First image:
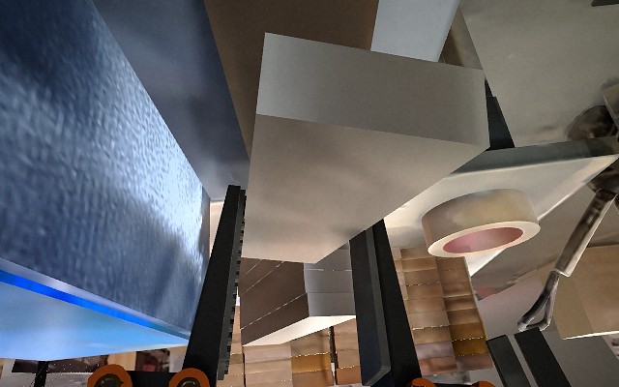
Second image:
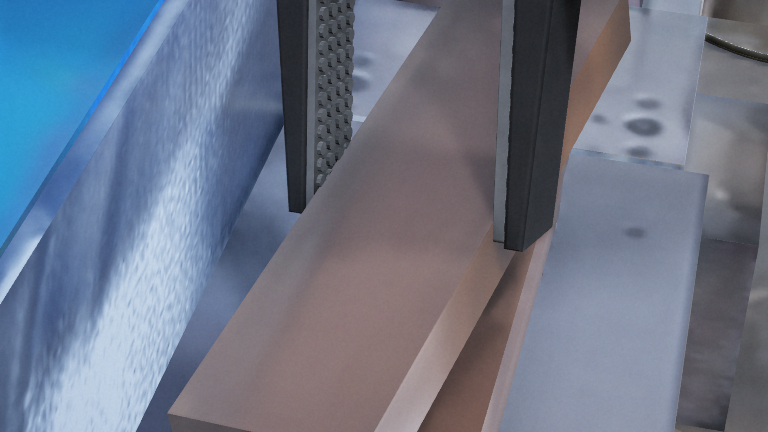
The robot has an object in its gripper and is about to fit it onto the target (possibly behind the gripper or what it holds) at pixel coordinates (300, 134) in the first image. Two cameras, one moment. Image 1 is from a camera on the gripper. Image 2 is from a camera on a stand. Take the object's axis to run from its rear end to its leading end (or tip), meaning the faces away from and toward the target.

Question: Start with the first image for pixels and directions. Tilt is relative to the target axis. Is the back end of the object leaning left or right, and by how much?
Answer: Left, 9°
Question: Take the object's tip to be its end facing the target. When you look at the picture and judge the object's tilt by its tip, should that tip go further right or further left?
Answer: The tip should go further left.
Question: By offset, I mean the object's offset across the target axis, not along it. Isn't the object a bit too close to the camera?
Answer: No
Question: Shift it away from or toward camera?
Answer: Toward
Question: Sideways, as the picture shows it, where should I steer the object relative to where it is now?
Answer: Further right
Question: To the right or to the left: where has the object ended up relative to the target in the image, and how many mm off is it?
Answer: To the left, 0.7 mm
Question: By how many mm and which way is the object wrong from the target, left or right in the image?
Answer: 0.7 mm left
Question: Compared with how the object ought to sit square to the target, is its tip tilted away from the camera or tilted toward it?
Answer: Toward it
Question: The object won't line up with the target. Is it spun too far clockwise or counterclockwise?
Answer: It's spun 11° too far clockwise.
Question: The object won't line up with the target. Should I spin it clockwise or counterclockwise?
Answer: Spin it 11° counterclockwise.
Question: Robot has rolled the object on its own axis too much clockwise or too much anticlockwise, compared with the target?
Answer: clockwise
